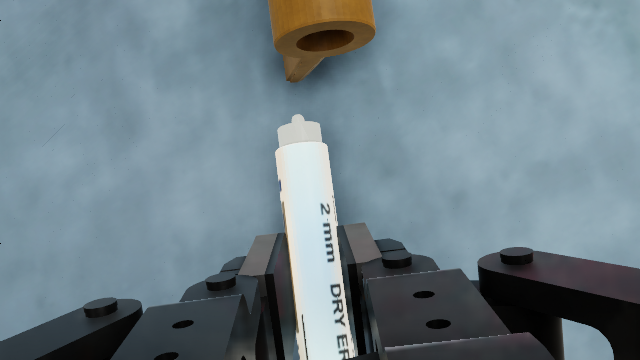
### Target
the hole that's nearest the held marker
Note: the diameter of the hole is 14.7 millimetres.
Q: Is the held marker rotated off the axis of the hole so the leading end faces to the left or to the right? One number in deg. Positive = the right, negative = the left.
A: 1
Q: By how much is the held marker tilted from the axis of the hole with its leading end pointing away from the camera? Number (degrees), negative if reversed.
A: 4
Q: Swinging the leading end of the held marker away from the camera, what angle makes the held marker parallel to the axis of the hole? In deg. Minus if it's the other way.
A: -4
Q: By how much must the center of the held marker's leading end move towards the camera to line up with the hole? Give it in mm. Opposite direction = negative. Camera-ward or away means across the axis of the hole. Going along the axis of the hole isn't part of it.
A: 4.4
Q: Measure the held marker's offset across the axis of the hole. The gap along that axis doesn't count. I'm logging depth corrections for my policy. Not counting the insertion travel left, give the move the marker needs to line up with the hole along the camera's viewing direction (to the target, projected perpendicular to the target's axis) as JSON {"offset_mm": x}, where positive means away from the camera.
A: {"offset_mm": -4.4}
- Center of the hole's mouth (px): (325, 41)
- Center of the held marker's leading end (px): (297, 114)
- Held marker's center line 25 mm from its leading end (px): (309, 211)
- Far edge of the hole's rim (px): (325, 50)
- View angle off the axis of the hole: 70°
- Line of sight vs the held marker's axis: 73°
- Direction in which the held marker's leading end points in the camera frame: [-0.12, -0.98, 0.18]
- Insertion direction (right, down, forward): [-0.14, -0.98, 0.12]
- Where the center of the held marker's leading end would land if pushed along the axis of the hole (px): (288, 52)
